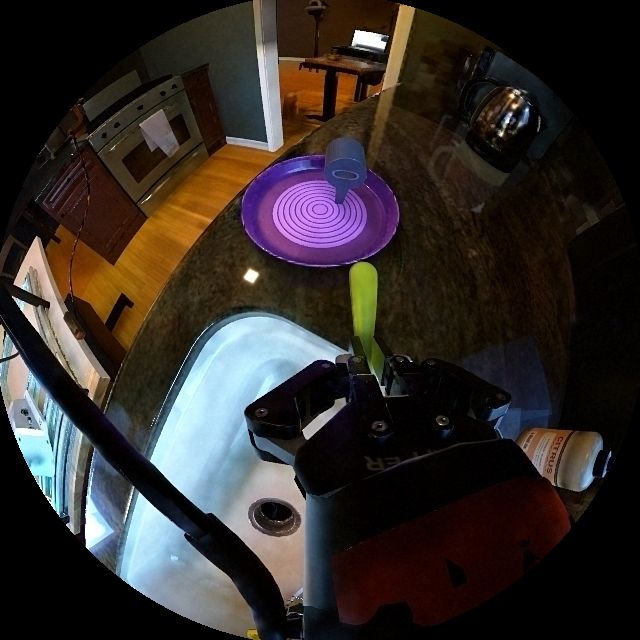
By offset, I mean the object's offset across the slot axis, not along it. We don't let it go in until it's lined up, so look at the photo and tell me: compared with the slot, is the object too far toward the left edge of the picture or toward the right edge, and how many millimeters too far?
Toward the right edge, 13.6 mm
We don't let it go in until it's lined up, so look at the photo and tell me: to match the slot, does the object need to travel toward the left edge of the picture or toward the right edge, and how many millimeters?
Toward the left edge, 13.6 mm
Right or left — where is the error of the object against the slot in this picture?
Right
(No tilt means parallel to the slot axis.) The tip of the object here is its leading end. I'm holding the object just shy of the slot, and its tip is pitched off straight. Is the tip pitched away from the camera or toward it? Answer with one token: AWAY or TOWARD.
TOWARD
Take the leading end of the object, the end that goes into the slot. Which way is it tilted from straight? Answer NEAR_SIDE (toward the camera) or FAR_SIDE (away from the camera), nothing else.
NEAR_SIDE
